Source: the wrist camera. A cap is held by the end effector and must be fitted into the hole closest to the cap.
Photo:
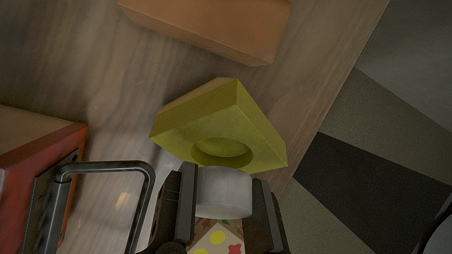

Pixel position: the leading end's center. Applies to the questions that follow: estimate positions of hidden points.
(219, 178)
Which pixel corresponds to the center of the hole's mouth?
(221, 155)
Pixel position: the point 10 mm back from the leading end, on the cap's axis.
(218, 196)
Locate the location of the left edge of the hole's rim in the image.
(190, 152)
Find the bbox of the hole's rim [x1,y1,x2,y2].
[190, 137, 253, 169]
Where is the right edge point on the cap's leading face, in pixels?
(251, 180)
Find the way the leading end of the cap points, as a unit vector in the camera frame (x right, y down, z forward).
[0.05, -0.84, 0.55]
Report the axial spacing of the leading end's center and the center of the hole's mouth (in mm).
22.6
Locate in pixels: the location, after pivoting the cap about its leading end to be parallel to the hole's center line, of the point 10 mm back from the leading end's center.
(217, 195)
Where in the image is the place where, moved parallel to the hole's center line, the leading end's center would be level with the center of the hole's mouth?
(222, 145)
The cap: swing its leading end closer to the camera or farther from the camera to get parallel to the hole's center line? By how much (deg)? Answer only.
4 deg farther
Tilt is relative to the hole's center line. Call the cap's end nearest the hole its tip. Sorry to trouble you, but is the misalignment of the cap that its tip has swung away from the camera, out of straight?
No
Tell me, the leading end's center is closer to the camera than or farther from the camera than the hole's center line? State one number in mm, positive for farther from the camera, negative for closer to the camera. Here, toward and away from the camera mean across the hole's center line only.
-13.1
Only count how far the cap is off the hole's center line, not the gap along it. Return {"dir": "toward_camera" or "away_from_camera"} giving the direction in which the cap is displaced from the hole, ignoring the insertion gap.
{"dir": "toward_camera"}
